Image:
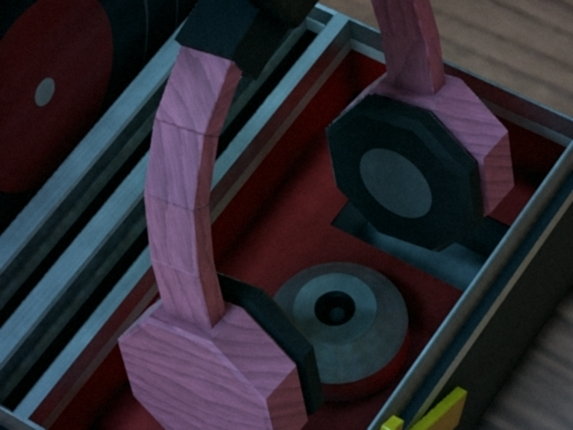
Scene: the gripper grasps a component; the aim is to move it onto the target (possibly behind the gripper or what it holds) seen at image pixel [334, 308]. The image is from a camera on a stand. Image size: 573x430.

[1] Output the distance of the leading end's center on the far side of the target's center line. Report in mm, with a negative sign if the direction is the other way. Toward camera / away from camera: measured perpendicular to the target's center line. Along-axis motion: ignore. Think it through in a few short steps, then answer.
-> Leading end at [337, 322], target at [334, 308]
Gap along the axis ≈ 12.5 mm
Pushed straight on, it lands at [340, 348]
Its miss has a component of 40.2 px closer to the camera
Scale that way ≈ 3.25 px/mm
Offset = 40.2 / 3.25 = 12.4 mm
Answer: -12.4

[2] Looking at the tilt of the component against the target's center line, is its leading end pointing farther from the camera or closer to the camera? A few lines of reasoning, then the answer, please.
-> Leading end at [337, 322]
50 mm back along its center line: [308, 172]
If it were straight, that would be at [323, 211]
The difference has a component of 44.7 px farther from the camera
At about 3.42 px/mm, that's 44.7 / 3.42 = 13.1 mm
Its tail end leans asin(13.1 / 50) = 15° that way, so its leading end points closer to the camera
Answer: Closer
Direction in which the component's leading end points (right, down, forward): [0.16, 0.75, 0.64]
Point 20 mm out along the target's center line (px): [329, 266]
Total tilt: 15°
